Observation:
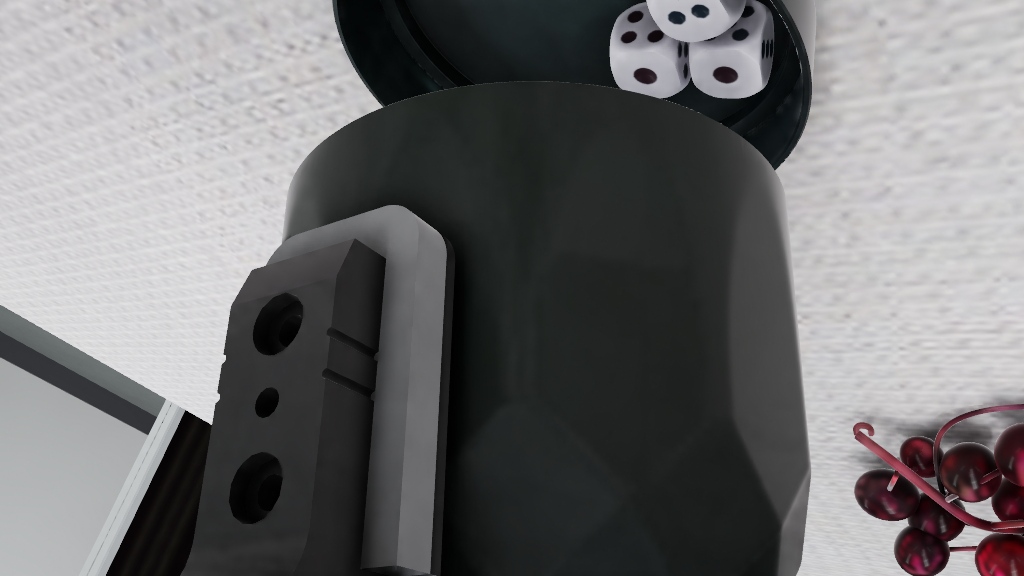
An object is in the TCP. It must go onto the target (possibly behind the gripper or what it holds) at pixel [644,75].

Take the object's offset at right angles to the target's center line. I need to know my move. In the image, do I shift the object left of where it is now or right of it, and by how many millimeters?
Right of it, 8.8 mm
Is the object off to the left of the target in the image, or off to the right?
It's off to the left.
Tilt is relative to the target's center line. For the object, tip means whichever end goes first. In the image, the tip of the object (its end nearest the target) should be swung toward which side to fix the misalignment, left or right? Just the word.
right
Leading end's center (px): (534, 235)
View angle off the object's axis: 61°
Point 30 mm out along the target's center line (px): (599, 223)
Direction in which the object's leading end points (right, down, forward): [0.02, -0.90, 0.44]
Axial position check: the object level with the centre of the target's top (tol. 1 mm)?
No
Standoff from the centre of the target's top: 35.0 mm
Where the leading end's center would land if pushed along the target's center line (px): (593, 62)
